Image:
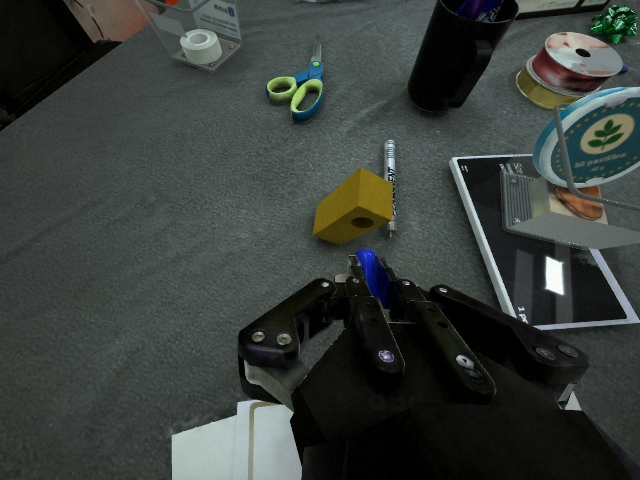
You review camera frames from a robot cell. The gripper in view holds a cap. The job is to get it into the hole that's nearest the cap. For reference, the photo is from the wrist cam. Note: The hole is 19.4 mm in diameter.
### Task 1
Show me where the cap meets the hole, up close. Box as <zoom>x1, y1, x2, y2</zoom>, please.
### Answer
<zoom>300, 190, 420, 310</zoom>
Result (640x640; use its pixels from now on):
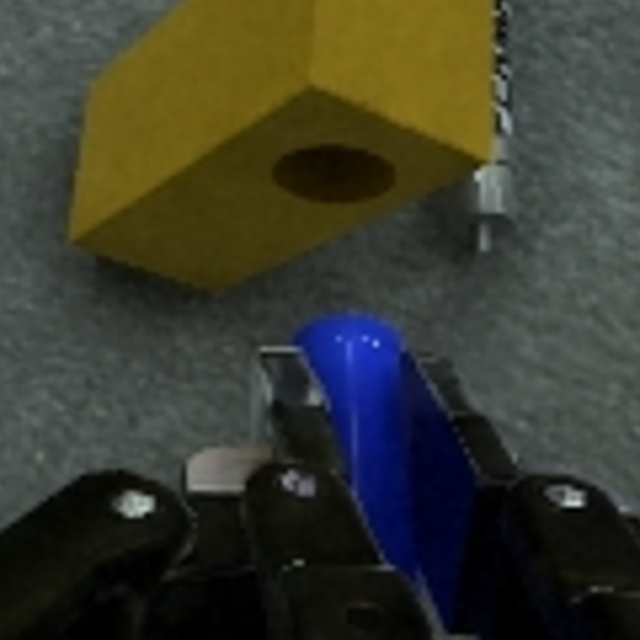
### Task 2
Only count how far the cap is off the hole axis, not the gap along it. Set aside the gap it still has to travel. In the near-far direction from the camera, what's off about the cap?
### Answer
It's too far from the camera.
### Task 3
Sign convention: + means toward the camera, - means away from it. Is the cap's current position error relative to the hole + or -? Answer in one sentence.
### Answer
The error is -.
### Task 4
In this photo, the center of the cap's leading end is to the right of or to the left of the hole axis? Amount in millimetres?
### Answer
3 mm right
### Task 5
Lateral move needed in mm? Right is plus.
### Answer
-3 mm
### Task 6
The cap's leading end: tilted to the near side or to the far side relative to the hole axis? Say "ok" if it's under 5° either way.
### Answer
far side
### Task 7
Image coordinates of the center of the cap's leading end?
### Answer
(345, 340)
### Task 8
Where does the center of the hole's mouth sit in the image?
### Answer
(333, 175)
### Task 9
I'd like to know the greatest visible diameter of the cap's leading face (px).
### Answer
114
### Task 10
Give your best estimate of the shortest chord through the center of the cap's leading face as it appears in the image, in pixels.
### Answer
56
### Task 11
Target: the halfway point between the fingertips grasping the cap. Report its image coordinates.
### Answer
(351, 415)
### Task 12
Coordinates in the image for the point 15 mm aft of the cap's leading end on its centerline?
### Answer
(351, 429)
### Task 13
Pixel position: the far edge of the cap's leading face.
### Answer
(344, 367)
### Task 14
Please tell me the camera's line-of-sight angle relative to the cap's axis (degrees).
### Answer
60
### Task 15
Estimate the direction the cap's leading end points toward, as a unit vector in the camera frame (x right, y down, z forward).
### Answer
[0.05, -0.83, 0.55]
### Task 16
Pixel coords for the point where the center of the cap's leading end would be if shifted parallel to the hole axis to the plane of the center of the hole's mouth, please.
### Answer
(352, 197)
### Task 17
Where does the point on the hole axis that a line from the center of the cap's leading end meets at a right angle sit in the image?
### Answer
(324, 323)
